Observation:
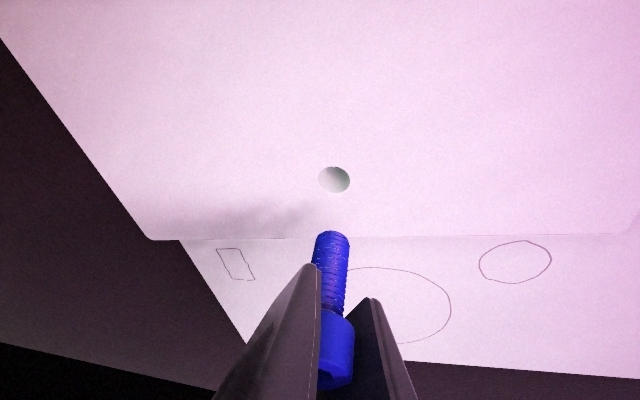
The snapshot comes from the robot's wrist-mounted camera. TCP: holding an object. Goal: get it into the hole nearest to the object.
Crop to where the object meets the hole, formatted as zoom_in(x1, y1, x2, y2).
zoom_in(210, 140, 440, 370)
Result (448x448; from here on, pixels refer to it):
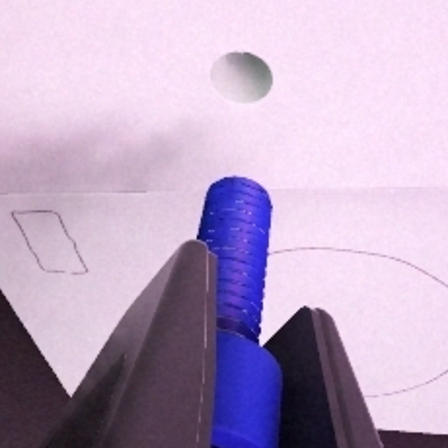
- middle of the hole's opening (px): [241, 79]
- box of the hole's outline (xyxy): [210, 52, 272, 103]
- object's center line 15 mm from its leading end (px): [221, 314]
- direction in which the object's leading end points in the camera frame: [0.15, -0.63, 0.77]
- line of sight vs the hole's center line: 35°
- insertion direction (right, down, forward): [0.15, -0.61, 0.78]

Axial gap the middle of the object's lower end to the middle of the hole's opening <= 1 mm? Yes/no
no
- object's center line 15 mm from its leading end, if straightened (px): [220, 313]
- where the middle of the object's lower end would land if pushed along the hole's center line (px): [256, 97]

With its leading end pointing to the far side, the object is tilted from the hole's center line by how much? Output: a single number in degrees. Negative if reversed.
-1

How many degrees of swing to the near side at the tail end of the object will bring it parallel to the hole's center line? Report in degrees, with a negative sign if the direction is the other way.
1

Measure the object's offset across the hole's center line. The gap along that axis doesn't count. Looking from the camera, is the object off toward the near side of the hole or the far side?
Far side

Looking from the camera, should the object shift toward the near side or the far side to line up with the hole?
Near side

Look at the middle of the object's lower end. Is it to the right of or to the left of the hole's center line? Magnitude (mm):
right, 2.6 mm

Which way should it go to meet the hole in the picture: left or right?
Left

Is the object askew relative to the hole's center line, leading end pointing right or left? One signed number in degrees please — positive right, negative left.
0

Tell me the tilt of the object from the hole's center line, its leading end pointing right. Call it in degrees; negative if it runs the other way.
0
